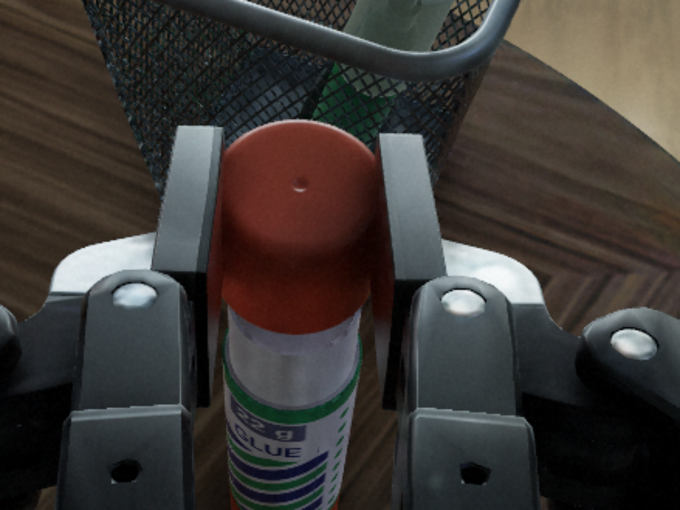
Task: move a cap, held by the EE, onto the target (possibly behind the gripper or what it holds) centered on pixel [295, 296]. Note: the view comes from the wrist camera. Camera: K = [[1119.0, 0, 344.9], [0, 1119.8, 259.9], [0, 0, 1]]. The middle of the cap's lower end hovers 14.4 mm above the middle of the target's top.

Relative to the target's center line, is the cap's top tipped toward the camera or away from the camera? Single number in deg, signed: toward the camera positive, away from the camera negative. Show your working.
Lower end at (294, 263)
20 mm back along its center line: (299, 190)
If it were straight, that would be at (298, 189)
The difference has a component of 0.7 px toward the camera
At about 5.53 px/mm, that's 0.7 / 5.53 = 0.1 mm
Its top leans asin(0.1 / 20) = 0° that way
Answer: 0

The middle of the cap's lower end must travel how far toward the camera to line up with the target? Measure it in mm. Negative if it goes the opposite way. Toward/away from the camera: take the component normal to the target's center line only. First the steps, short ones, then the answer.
Lower end at (294, 263), target at (295, 296)
Gap along the axis ≈ 14.4 mm
Pushed straight on, it lands at (292, 309)
Its miss has a component of 13.1 px toward the camera
Scale that way ≈ 5.0 px/mm
Offset = 13.1 / 5.0 = 2.6 mm
Answer: -2.6

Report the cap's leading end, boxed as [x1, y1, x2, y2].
[212, 197, 376, 335]

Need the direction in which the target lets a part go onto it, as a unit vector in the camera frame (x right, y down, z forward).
[-0.07, 0.54, 0.84]

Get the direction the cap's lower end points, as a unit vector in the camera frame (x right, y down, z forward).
[-0.07, 0.54, 0.84]

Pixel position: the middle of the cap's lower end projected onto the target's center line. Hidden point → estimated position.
(297, 250)
